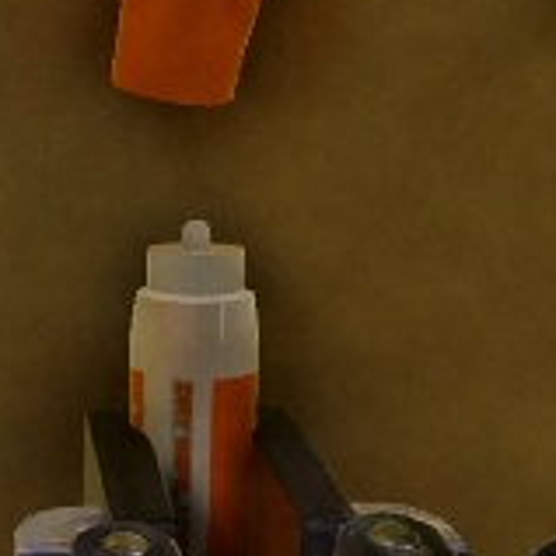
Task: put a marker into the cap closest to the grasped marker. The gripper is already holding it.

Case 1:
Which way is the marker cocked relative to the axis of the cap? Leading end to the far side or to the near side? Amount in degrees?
far side, 12°
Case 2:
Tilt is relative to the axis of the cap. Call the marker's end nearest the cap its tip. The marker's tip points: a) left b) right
a
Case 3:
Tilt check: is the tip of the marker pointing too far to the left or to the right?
left
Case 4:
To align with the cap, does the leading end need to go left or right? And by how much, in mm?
left, 6.9 mm
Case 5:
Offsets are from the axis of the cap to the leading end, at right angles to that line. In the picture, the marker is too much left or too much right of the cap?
Too much right
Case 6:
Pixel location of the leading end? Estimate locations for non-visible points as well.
(196, 219)
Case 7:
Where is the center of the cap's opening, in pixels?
(170, 87)
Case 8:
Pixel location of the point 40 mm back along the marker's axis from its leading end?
(189, 501)
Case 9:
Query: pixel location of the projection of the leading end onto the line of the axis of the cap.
(143, 214)
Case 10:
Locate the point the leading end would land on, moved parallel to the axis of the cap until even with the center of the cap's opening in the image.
(226, 93)
